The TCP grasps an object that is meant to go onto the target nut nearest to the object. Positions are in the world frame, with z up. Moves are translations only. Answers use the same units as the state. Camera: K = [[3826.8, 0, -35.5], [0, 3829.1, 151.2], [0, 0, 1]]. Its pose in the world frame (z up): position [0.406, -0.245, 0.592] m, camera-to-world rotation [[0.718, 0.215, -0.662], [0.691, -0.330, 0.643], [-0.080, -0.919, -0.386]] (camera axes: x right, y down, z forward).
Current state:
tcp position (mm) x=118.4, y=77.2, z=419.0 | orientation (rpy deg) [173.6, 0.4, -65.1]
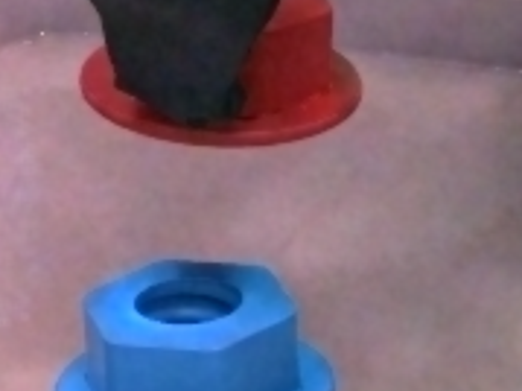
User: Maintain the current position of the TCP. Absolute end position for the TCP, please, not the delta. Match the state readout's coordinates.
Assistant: x=118.4, y=77.2, z=419.0
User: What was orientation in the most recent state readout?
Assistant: [173.6, 0.4, -65.1]
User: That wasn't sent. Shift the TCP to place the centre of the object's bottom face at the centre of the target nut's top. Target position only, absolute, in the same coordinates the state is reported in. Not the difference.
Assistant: x=122.6, y=64.5, z=397.2
